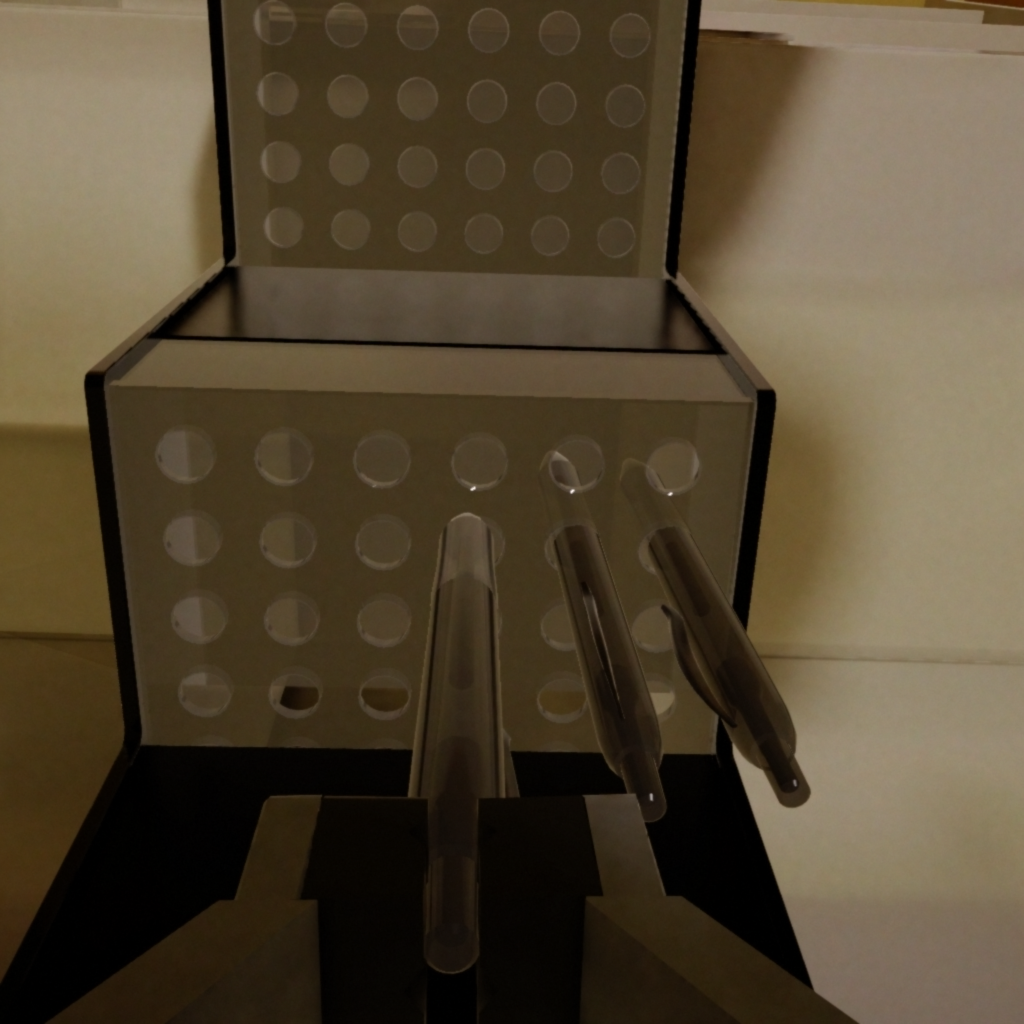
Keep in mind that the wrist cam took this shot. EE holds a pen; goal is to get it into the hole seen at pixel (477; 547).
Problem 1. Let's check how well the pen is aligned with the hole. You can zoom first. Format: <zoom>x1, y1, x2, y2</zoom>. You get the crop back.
<zoom>380, 400, 590, 610</zoom>
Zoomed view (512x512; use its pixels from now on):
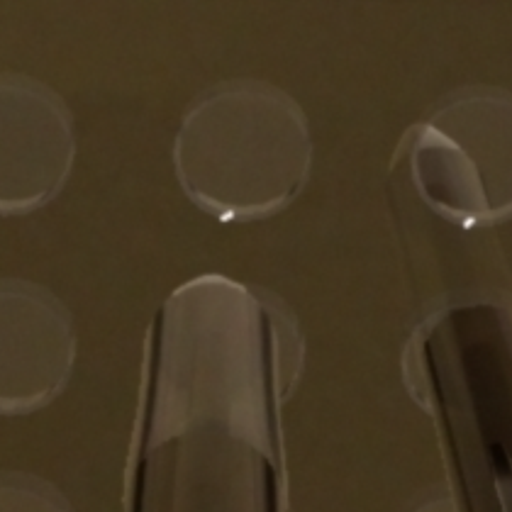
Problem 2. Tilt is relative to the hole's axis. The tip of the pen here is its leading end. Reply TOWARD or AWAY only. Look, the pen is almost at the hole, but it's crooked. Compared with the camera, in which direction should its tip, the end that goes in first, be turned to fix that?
TOWARD
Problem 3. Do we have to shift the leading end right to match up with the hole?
yes
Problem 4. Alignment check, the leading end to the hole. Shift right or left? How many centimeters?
right, 0.24 cm
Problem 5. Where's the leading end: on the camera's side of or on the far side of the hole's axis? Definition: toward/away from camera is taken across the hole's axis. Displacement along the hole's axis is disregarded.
camera's side
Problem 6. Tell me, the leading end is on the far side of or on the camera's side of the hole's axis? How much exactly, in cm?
camera's side, 0.91 cm
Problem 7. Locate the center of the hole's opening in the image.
[238, 359]
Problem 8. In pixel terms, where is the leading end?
[213, 293]
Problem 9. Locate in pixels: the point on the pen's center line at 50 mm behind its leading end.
[205, 483]
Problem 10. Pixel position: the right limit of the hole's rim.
[300, 361]
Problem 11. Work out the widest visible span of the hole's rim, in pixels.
124 px
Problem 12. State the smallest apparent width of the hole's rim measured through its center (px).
111 px
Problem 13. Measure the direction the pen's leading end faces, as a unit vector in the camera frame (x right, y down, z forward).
[-0.03, -0.25, 0.97]
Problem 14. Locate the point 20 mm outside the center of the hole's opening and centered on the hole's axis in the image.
[235, 465]
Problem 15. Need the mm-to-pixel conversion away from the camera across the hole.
10.2
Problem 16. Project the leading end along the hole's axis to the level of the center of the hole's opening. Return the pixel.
[214, 264]
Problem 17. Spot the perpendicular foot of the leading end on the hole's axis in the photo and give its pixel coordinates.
[237, 390]
